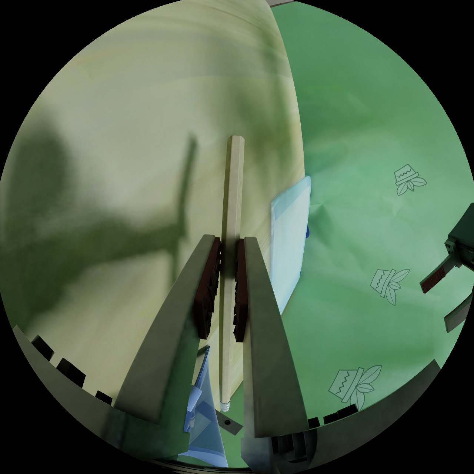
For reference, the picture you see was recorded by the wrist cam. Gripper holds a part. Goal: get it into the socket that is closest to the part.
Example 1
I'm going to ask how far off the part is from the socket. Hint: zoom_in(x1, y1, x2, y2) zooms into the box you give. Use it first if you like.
zoom_in(180, 350, 280, 450)
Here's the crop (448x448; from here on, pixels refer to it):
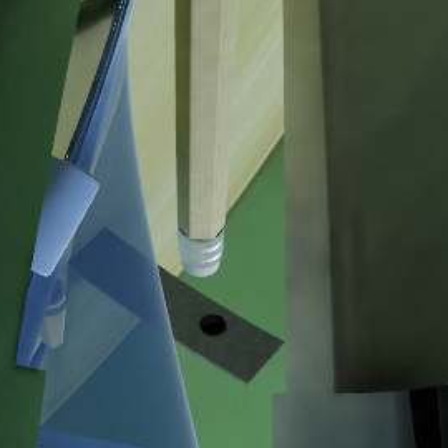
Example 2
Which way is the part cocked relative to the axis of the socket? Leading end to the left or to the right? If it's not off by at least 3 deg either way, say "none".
none
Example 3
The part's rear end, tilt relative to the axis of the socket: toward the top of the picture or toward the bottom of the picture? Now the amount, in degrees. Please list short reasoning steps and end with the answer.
Leading end at [200, 263]
50 mm back along its center line: [203, 128]
If it were straight, that would be at [190, 205]
The difference has a component of 81.0 px toward the top of the picture
At about 5.97 px/mm, that's 81.0 / 5.97 = 13.6 mm
Its rear end leans asin(13.6 / 50) = 16° that way, so its leading end points toward the bottom of the picture
So: 16 deg up
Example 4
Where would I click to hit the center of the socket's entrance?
[212, 324]
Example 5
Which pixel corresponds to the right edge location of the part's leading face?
[219, 264]
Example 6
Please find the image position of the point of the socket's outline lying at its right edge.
[226, 325]
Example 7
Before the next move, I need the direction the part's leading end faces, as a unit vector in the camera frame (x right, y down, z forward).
[-0.05, 0.99, 0.09]
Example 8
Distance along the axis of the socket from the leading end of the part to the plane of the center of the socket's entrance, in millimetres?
Unclear from nearly end-on: roughly 129 to 161 mm. A side view would help.
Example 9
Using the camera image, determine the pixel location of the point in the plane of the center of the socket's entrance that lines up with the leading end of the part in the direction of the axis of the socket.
[211, 326]
